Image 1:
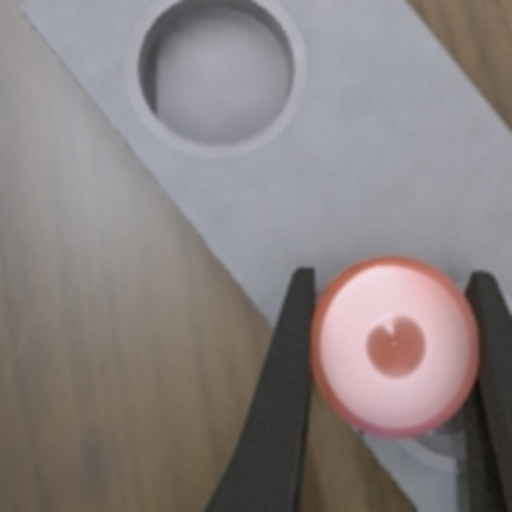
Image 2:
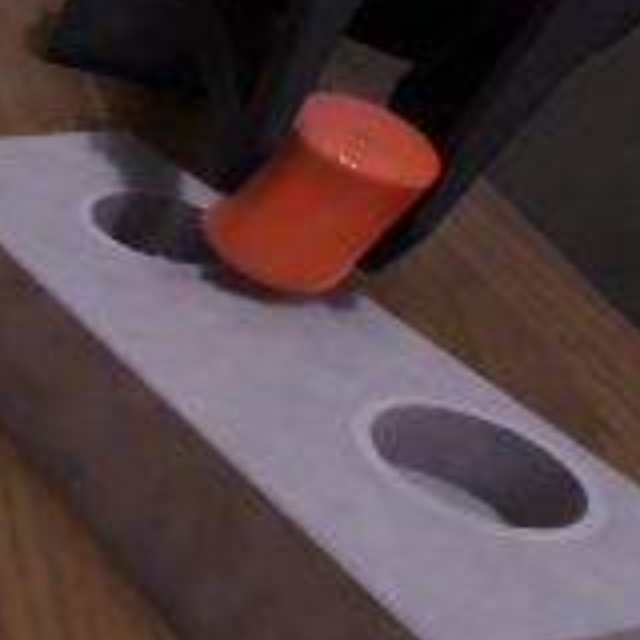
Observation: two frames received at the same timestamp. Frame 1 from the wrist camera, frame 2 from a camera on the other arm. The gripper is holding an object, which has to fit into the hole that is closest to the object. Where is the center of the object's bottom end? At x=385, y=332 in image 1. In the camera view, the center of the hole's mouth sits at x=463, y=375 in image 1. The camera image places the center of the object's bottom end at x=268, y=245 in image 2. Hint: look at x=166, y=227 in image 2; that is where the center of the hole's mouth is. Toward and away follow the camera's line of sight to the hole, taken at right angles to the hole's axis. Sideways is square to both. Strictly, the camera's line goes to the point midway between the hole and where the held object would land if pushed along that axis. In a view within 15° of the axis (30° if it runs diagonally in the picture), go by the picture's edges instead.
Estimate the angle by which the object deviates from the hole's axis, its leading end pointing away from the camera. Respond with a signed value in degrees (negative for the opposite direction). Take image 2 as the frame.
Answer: +5
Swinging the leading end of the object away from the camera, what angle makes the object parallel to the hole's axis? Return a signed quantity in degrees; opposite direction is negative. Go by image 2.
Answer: -5
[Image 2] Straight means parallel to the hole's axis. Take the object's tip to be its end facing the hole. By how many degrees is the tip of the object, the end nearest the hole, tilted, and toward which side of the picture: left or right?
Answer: 11° to the left
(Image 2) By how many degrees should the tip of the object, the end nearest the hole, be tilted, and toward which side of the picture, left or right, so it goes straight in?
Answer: 11° to the right
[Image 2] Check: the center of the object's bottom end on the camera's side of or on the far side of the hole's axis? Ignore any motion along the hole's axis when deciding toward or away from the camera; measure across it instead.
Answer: Camera's side
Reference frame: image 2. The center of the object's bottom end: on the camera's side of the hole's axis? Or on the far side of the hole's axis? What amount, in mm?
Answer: Camera's side, 6.5 mm
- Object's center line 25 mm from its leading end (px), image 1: x=394, y=345
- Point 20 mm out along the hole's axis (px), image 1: x=503, y=406
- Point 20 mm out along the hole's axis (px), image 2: x=211, y=135
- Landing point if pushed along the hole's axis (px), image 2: x=254, y=269
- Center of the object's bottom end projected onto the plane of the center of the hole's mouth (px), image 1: x=378, y=326
